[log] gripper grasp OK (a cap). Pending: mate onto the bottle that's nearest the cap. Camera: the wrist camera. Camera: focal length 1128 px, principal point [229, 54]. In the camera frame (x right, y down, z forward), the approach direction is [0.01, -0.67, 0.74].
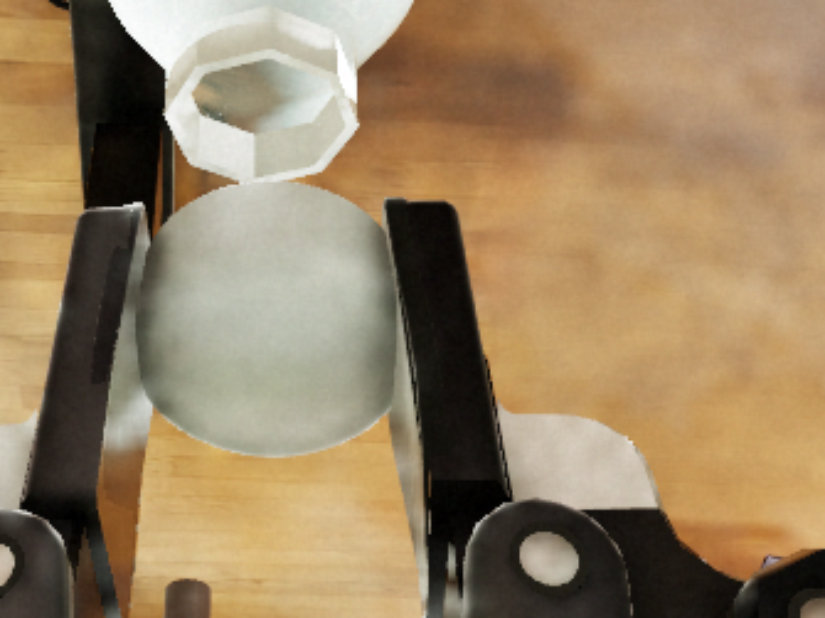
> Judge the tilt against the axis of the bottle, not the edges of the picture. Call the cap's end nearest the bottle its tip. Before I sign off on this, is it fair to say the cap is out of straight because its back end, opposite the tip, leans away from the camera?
No
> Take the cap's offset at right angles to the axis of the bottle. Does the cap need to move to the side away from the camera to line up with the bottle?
No
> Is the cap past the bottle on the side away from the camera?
Yes
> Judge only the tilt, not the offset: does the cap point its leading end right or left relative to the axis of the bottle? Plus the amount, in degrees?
right, 1°
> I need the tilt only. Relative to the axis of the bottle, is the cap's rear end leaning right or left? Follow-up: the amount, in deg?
left, 1°
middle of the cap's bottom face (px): [271, 287]
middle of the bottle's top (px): [261, 121]
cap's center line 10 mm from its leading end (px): [271, 350]
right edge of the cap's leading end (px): [404, 287]
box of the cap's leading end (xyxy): [140, 179, 404, 384]
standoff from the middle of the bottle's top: 24.5 mm
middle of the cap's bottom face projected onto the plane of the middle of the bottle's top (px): [268, 130]
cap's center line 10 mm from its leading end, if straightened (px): [273, 365]
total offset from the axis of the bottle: 1.8 mm
